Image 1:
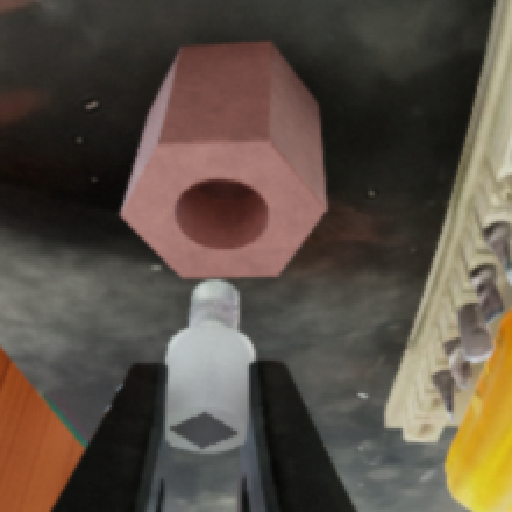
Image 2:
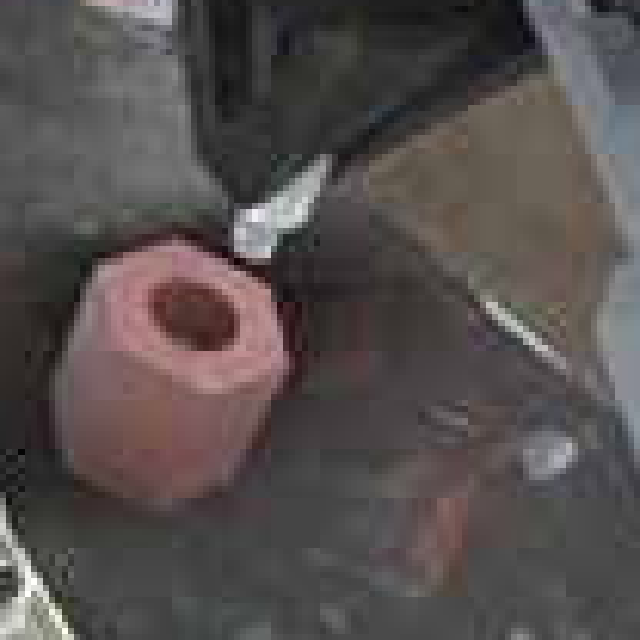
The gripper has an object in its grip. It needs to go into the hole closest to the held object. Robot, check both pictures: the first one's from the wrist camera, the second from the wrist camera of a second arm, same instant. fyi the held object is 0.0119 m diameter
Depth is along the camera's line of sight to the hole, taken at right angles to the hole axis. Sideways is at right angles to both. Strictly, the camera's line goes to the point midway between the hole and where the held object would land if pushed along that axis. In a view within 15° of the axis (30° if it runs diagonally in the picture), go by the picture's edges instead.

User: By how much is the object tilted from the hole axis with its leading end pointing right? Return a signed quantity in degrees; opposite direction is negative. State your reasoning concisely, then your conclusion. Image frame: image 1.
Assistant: Leading end at (215, 294)
20 mm back along its center line: (206, 401)
If it were straight, that would be at (203, 401)
The difference has a component of 3.3 px right
At about 7.74 px/mm, that's 3.3 / 7.74 = 0.4 mm
Its rear end leans asin(0.4 / 20) = 1° that way, so its leading end points left
Answer: -1
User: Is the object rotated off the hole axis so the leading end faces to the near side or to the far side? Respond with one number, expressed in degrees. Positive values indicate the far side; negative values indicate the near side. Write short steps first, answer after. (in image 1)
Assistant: Leading end at (215, 294)
20 mm back along its center line: (206, 401)
If it were straight, that would be at (203, 401)
The difference has a component of 0.9 px to the near side
At about 4.19 px/mm, that's 0.9 / 4.19 = 0.2 mm
Its rear end leans asin(0.2 / 20) = 1° that way, so its leading end points to the far side
Answer: 1
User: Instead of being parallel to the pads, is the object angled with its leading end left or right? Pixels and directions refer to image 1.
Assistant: right
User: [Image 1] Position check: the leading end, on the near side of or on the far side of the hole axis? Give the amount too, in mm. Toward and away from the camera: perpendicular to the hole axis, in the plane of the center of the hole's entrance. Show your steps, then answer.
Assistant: Image 1: leading end at (215, 294), hole at (221, 215)
Image 2: leading end at (251, 245), hole at (193, 314)
Let g be the gap along the axis, d the offset away from image 1's camera, and s the offset to the right in image 1
s ≈ 0.5 mm
In image 1 it looks 12.1 mm out along the axis: 0.65 g + 0.76 d = 12.1
In image 2 it looks 4.0 mm across the axis (right is positive): -0.73 d - 0.69 s = 4.0
Solving: g = 25.6 mm, d = -6.0 mm
Answer: 6.0 mm to the near side
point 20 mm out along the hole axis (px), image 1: (212, 295)
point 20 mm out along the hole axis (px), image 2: (226, 240)
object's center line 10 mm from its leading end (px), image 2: (268, 206)
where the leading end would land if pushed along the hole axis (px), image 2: (207, 339)
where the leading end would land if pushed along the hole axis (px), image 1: (227, 190)
